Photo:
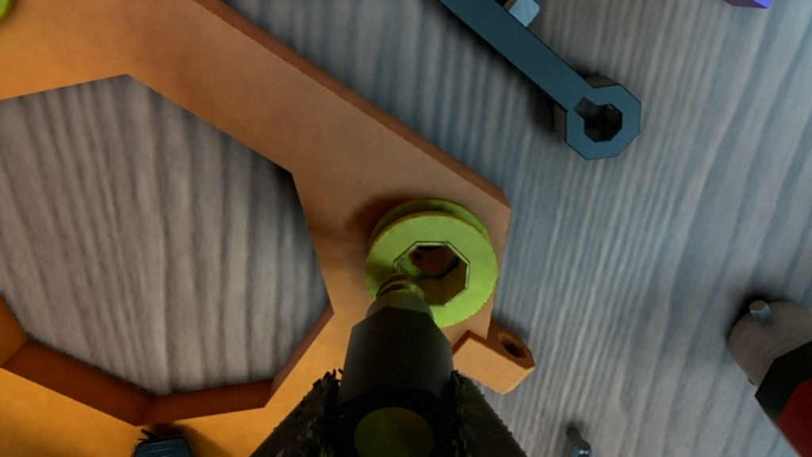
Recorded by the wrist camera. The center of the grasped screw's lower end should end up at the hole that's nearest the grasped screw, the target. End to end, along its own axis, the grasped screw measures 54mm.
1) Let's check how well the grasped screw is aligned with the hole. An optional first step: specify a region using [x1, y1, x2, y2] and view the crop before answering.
[280, 227, 510, 457]
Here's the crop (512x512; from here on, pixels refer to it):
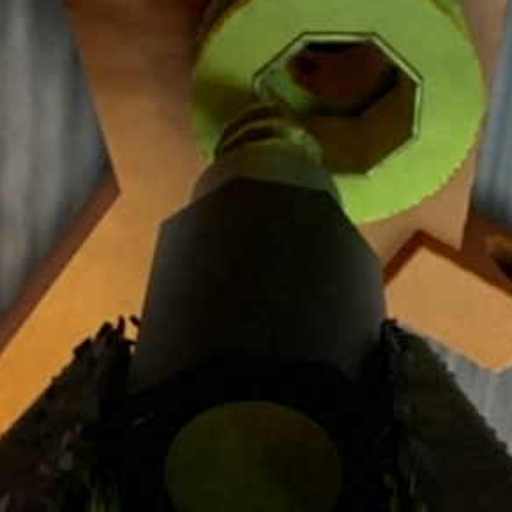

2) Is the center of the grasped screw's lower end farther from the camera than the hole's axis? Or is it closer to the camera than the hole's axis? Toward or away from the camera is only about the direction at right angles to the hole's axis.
farther

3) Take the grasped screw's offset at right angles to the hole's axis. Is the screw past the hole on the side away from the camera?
Yes

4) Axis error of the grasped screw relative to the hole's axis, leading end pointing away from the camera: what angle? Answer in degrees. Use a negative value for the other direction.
+6

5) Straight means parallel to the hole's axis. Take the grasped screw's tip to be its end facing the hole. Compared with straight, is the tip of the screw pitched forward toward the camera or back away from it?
The tip is pitched back away from the camera.
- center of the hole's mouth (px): (336, 108)
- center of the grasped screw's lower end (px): (269, 145)
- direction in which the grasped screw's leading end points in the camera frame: [0.01, -0.33, 0.94]
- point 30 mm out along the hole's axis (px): (350, 275)
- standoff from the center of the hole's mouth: 2.2 mm
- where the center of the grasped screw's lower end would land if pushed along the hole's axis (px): (269, 134)
